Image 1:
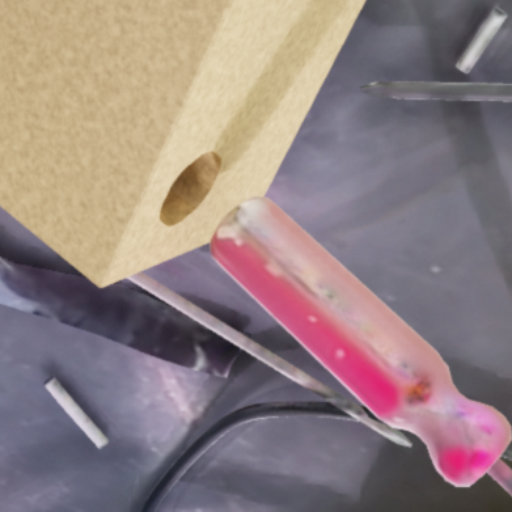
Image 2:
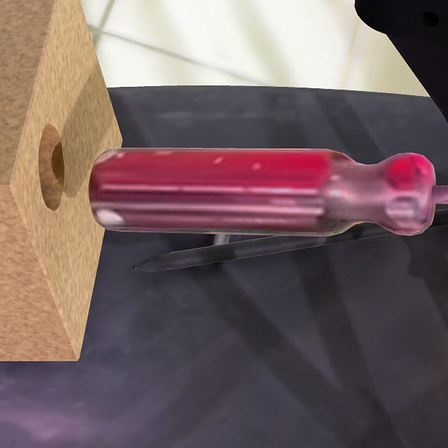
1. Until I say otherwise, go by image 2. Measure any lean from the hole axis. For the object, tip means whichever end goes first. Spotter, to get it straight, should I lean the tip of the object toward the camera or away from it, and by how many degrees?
Toward the camera, 5.4°
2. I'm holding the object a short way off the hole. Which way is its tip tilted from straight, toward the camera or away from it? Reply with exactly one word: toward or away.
away
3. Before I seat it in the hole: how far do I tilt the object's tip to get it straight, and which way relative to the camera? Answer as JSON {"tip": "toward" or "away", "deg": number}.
{"tip": "toward", "deg": 5.4}
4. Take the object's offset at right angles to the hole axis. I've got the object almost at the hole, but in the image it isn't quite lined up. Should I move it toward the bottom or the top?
top
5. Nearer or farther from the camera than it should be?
farther
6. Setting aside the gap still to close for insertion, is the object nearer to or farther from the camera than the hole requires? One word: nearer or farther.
farther
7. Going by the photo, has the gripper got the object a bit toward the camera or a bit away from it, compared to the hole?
A bit away from the camera, 1.6 mm.
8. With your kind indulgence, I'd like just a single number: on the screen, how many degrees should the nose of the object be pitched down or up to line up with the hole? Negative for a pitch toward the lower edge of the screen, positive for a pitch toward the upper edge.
-2.6°
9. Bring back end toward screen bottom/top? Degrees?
Toward screen top, 2.6°
